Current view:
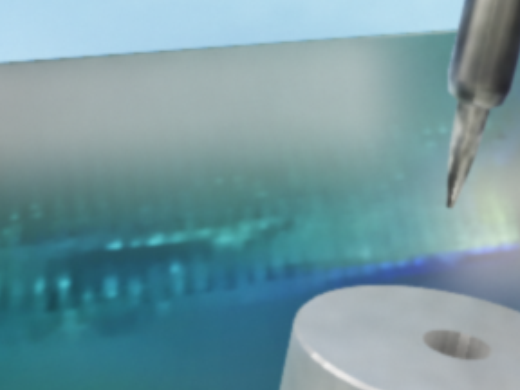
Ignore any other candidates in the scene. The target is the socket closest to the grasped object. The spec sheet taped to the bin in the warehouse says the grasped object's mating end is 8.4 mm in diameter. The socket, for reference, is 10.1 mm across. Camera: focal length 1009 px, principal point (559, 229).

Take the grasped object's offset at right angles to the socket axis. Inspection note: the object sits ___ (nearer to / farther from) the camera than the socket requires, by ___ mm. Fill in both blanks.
Nearer to, 4.3 mm
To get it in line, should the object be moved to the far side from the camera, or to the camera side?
To the far side from the camera, 4.3 mm.
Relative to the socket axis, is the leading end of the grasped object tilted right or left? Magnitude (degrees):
0 degrees
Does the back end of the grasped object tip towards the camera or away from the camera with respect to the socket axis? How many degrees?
2 degrees away
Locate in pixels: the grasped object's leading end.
(449, 207)
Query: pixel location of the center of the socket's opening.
(457, 344)
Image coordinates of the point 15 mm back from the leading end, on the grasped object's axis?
(475, 98)
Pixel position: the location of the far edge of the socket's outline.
(459, 332)
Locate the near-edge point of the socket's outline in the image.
(454, 357)
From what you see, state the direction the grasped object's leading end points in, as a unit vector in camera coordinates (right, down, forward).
[-0.25, 0.95, 0.20]
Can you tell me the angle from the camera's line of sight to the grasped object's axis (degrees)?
78
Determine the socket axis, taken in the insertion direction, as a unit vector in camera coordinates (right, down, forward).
[-0.25, 0.94, 0.23]
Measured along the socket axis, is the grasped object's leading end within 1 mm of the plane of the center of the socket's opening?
no
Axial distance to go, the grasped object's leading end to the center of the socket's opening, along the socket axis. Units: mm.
20.3 mm
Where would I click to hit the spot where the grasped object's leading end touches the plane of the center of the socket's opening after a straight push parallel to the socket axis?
(416, 346)
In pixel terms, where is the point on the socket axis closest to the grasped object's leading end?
(490, 210)
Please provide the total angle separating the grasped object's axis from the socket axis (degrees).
2
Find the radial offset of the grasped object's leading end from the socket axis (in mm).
6.9
